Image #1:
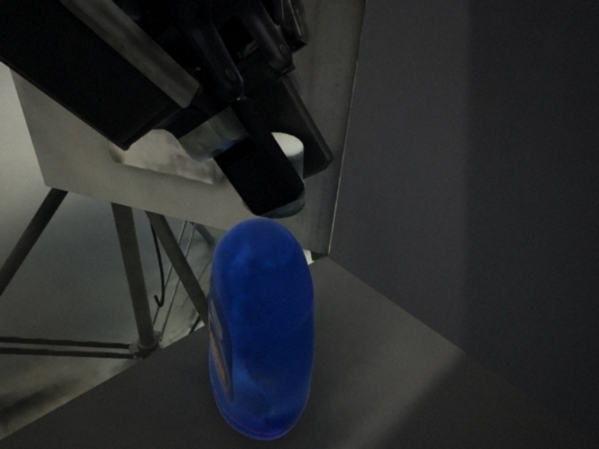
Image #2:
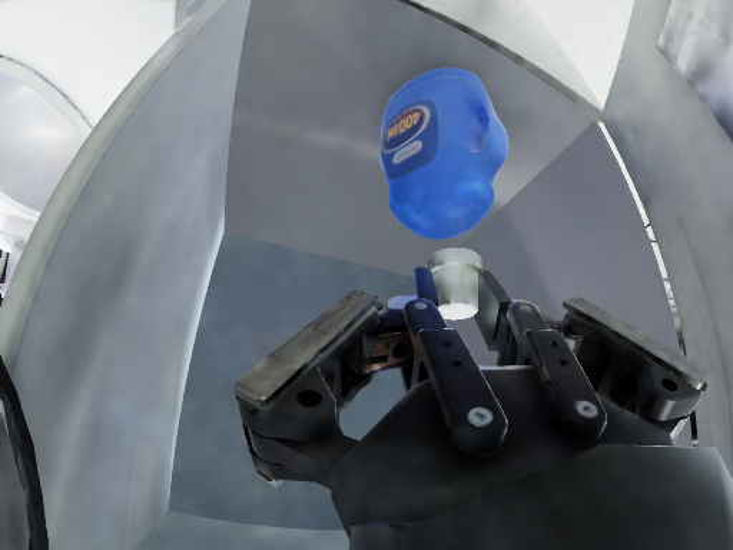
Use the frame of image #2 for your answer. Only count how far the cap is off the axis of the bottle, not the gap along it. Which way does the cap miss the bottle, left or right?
right
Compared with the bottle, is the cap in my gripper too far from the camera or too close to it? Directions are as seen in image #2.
It's too far from the camera.
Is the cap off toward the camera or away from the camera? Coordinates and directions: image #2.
away from the camera
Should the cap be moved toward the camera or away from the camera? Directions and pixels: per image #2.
toward the camera
